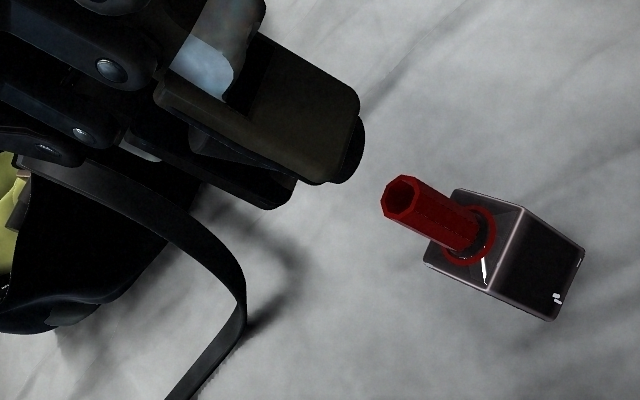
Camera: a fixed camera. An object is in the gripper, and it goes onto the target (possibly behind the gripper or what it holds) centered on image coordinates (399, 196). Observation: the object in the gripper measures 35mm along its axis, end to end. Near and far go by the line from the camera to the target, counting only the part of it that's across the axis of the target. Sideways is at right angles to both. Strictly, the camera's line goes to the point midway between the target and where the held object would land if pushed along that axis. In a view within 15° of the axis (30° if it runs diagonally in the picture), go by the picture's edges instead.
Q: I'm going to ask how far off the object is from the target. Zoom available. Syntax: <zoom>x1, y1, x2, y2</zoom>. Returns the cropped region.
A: <zoom>270, 60, 460, 250</zoom>
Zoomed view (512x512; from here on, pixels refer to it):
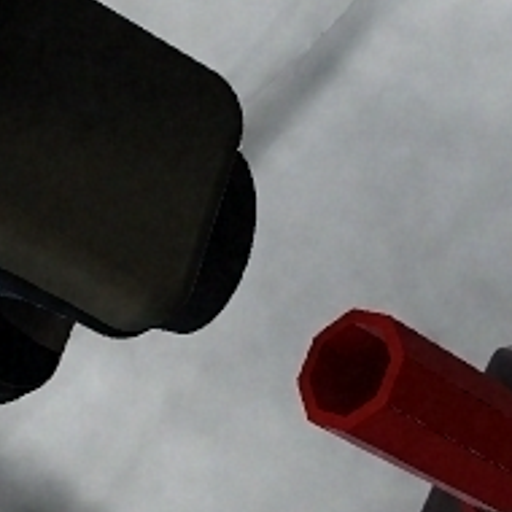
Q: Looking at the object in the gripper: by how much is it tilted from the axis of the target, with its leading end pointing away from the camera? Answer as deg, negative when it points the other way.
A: -6
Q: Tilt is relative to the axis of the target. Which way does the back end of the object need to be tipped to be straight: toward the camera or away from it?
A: The back end needs to be tipped toward the camera.
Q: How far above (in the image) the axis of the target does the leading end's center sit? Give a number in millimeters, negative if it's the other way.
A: +3.6
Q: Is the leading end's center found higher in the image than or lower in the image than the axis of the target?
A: higher
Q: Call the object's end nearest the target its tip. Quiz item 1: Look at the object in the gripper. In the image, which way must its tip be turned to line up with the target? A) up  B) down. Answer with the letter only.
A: B
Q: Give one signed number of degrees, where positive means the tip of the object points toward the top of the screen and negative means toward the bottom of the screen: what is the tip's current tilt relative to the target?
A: 13
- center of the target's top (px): (349, 368)
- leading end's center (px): (201, 238)
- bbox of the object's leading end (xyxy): [150, 143, 258, 334]
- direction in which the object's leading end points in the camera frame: [0.85, 0.17, 0.49]
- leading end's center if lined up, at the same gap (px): (184, 277)
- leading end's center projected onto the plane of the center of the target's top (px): (364, 333)
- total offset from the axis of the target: 3.6 mm
